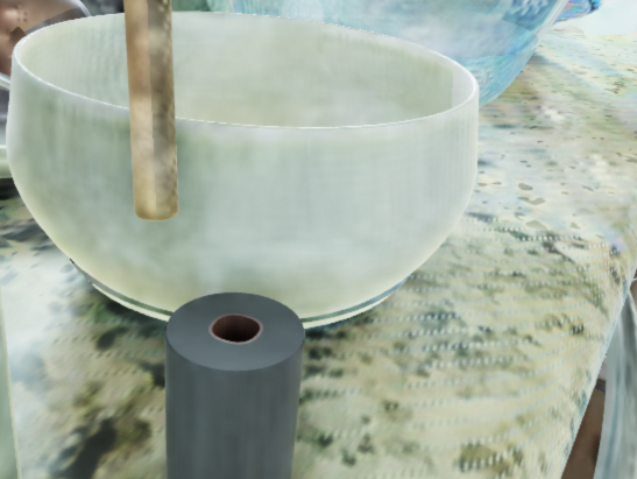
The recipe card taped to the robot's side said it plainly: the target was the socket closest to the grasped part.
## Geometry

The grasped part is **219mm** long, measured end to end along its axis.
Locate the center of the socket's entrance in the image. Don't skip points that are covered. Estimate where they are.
(236, 328)
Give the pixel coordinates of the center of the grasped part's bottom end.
(157, 218)
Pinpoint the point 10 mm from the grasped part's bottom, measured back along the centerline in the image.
(153, 139)
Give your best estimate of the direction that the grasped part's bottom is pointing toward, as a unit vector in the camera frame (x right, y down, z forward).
[-0.02, 0.97, 0.25]
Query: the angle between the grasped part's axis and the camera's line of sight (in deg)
78
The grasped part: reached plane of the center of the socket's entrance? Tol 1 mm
No
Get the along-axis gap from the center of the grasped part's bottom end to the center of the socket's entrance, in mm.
20.7
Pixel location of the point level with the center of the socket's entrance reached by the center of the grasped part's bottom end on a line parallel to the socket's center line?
(159, 349)
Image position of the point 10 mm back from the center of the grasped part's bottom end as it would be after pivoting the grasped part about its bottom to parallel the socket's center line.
(155, 143)
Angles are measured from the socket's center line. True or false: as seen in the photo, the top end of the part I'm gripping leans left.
True
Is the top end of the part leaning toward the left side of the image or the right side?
Left side
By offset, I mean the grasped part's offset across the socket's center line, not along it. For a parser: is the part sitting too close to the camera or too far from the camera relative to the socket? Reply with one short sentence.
It is too close to the camera.
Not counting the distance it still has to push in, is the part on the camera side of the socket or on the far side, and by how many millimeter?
On the camera side, 5.3 mm.
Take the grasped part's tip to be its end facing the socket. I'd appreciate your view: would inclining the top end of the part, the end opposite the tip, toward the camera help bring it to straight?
Yes
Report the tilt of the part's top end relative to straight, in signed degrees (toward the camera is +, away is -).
-13°
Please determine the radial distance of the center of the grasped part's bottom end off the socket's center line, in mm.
12.2
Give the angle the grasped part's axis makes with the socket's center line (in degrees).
14
